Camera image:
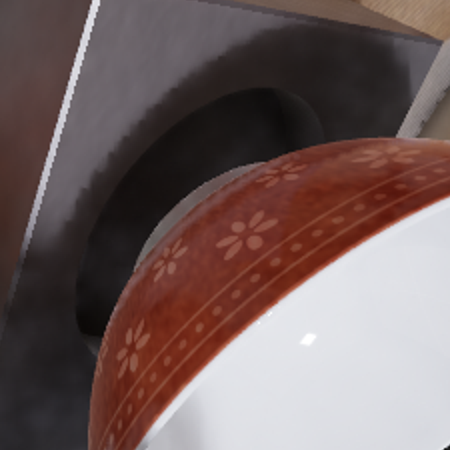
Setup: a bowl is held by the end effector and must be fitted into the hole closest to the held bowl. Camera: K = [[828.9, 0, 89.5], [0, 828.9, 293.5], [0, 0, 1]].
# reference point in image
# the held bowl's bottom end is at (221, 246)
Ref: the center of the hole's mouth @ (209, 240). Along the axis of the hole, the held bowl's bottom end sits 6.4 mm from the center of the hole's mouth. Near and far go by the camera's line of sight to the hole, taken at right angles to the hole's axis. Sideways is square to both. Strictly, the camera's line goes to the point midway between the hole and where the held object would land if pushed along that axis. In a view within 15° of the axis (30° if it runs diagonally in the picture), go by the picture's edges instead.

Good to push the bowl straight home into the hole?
No. Swing the bowl's back end 10° up in the image, pivoting on its leading end. Move the bowl 1 mm down in the image and 4 mm away from the camera. Then guide it straight in.

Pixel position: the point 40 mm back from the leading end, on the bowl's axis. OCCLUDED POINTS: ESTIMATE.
(334, 380)

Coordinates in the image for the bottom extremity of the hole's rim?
(110, 365)

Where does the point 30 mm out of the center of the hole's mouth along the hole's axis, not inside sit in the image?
(304, 314)

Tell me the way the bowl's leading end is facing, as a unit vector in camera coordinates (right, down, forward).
[-0.45, -0.68, 0.58]

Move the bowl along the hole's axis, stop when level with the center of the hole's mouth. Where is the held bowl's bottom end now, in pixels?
(203, 231)
